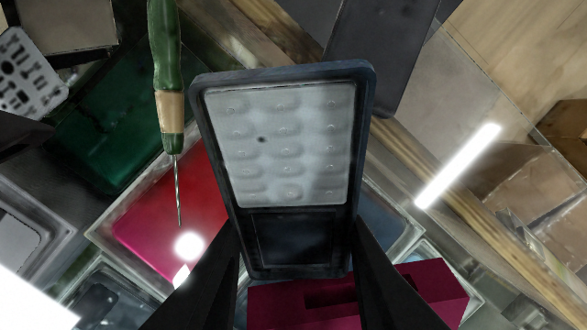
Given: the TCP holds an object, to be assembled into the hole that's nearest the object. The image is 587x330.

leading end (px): (297, 275)
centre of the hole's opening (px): (359, 290)
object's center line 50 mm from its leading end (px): (291, 217)
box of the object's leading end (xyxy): [251, 269, 344, 281]
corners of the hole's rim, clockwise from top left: (302, 290), (409, 273), (419, 291), (305, 309)
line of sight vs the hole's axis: 35 deg
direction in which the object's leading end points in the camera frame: [0.06, 0.73, 0.68]
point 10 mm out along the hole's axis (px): (360, 278)
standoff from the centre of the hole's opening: 2 mm
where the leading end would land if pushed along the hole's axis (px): (298, 277)
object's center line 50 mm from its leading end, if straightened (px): (289, 200)
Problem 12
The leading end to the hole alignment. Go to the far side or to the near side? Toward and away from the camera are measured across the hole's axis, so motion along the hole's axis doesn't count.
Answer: near side
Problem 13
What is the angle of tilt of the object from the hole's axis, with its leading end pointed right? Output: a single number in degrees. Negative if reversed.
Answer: -2
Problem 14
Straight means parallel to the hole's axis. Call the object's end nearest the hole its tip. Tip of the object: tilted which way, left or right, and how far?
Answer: 2° to the left
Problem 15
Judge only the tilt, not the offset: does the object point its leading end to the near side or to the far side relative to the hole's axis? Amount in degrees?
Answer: far side, 11 deg
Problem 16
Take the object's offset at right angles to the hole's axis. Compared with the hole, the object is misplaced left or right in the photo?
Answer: Left
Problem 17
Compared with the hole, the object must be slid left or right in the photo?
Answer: Right
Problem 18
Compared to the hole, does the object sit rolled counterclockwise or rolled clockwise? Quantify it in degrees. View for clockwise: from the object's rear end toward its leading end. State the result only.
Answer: clockwise, 8 deg
